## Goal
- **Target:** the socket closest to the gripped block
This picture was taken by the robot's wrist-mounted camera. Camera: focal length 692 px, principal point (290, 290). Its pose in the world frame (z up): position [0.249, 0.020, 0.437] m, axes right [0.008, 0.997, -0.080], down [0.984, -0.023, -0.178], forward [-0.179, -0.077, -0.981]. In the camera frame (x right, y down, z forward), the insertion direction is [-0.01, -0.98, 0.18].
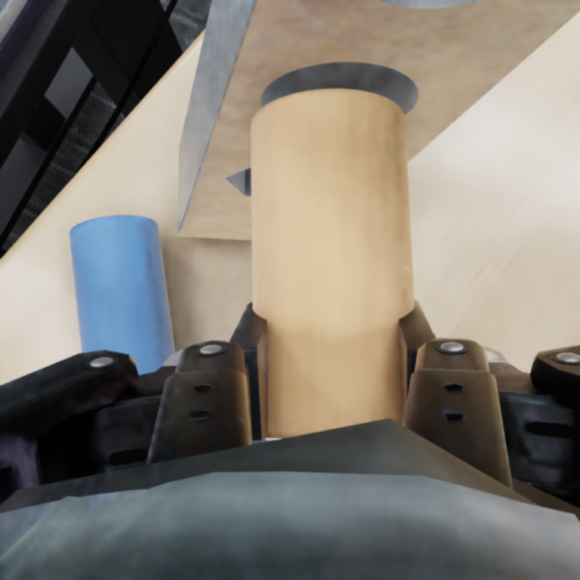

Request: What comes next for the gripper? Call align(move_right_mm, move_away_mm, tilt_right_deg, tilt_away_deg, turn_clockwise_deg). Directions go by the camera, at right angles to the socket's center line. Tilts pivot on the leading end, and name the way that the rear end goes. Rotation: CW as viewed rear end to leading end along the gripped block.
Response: align(2.9, -0.1, -1, 0, 0)
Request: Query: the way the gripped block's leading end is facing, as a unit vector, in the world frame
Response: [-1.00, -0.01, 0.00]
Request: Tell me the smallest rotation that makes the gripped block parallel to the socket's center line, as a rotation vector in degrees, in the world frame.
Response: [0, 0, -1]
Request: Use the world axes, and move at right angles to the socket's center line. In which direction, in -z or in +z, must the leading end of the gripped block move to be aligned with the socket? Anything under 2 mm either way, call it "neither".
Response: neither
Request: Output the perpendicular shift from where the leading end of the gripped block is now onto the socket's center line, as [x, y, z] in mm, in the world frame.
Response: [0.0, 2.9, 0.1]
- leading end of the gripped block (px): (327, 123)
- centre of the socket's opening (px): (338, 102)
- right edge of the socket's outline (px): (419, 98)
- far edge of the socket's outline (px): (338, 133)
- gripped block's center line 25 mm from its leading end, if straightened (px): (329, 221)
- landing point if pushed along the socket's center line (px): (327, 102)
